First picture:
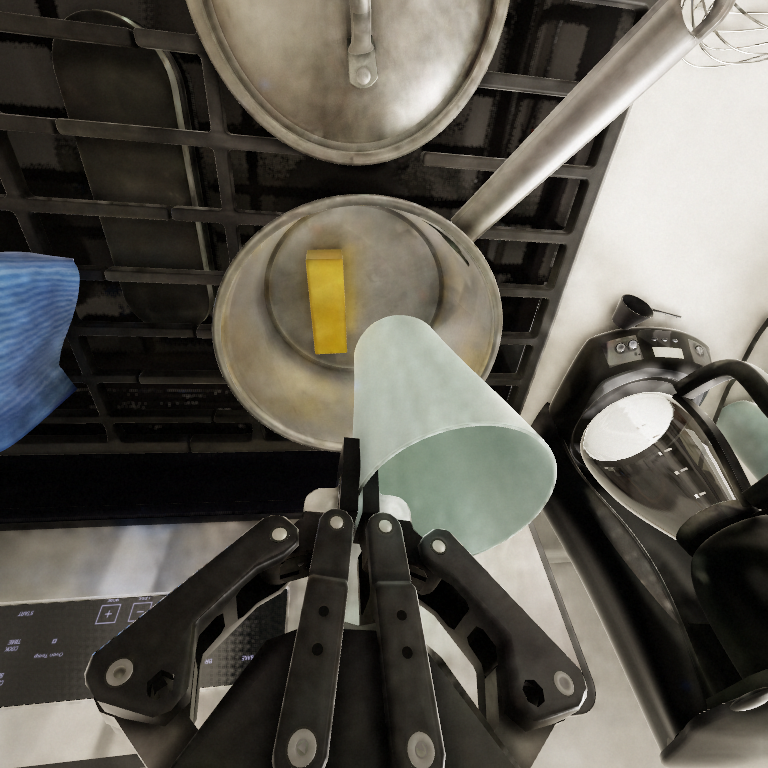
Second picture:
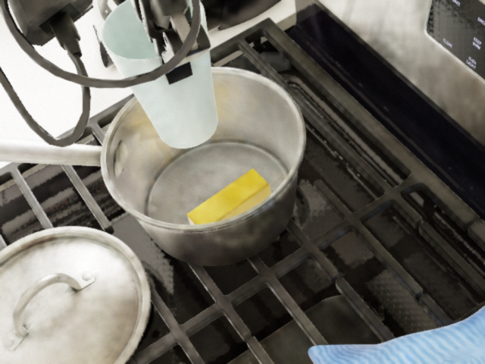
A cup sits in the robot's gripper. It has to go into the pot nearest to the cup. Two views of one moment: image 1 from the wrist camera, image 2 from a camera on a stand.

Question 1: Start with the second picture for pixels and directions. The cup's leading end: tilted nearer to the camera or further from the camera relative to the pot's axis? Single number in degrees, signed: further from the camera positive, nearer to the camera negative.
-3
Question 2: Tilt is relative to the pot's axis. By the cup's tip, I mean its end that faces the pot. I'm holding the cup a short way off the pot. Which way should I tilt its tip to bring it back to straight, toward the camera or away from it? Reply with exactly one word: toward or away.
away
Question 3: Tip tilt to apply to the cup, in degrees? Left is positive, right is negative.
+2°
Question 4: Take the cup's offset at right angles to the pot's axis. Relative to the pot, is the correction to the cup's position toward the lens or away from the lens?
Toward the lens
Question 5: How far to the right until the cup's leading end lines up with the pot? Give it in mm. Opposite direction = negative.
7.4
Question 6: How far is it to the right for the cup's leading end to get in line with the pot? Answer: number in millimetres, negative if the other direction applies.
7.4
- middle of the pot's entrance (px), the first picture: x=363, y=350
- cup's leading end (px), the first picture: x=395, y=352
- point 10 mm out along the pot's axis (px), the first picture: x=364, y=358
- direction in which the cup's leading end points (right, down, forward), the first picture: [-0.17, -0.56, 0.81]
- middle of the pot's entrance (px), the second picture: x=201, y=142
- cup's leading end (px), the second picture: x=188, y=126
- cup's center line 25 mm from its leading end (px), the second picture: x=182, y=108
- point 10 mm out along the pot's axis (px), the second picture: x=199, y=135
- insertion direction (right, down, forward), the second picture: [0.14, 0.58, 0.80]
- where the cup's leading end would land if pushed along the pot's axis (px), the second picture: x=189, y=128
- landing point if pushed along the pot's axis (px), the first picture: x=395, y=350
